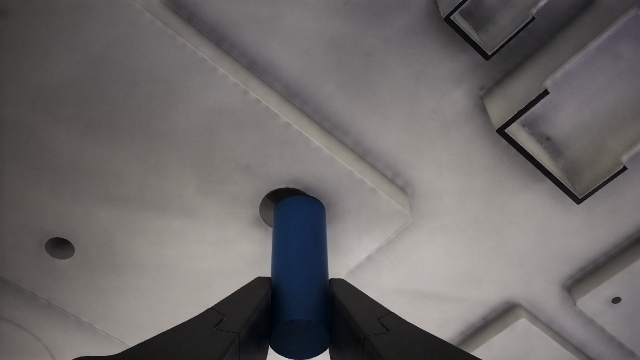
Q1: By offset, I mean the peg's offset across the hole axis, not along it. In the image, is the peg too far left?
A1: No

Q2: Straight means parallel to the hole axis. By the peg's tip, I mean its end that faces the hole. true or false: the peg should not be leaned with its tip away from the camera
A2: false

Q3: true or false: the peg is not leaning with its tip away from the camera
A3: true

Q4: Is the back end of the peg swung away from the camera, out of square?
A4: Yes
